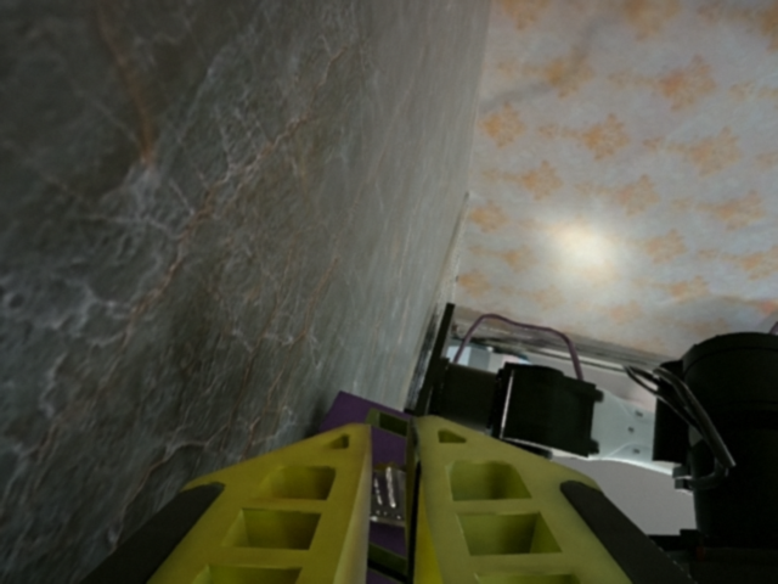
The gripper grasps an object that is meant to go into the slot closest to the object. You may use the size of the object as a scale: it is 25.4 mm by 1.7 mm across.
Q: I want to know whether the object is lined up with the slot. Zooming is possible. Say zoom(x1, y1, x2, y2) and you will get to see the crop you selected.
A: zoom(250, 294, 540, 584)
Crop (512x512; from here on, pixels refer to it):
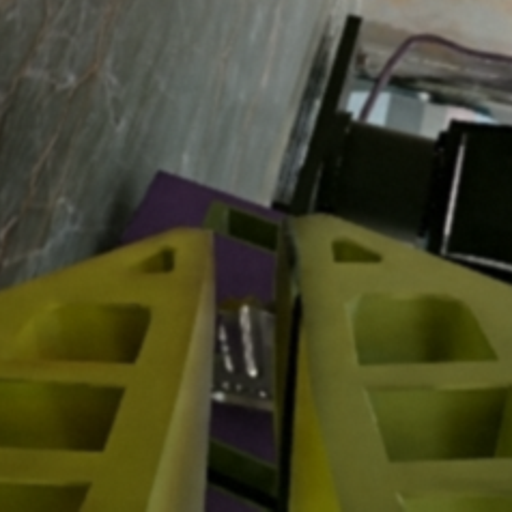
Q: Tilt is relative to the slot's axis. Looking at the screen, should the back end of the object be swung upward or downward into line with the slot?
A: upward
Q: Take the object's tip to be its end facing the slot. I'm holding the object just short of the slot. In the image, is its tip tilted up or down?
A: Up
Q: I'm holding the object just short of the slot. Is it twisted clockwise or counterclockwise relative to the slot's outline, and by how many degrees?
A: Counterclockwise, 11.5 degrees.
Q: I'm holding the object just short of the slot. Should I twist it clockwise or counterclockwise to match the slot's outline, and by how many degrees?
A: Clockwise, 11.5 degrees.
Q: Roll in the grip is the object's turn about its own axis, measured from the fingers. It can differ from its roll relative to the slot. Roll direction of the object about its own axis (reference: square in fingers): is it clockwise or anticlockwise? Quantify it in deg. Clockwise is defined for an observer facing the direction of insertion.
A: 10.0° clockwise
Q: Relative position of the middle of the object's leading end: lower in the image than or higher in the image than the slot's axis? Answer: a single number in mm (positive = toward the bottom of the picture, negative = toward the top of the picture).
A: -8
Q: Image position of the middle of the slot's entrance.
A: (208, 460)
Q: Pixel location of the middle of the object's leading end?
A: (257, 405)
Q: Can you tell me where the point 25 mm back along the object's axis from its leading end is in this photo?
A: (254, 364)
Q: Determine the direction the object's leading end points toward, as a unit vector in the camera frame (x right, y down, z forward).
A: [0.03, 0.64, 0.77]
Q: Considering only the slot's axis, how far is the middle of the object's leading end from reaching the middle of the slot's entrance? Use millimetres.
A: Hard to tell from nearly end-on: about 0 to 4 mm. A look from the side would help.
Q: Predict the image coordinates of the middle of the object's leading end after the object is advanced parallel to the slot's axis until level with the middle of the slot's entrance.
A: (257, 408)
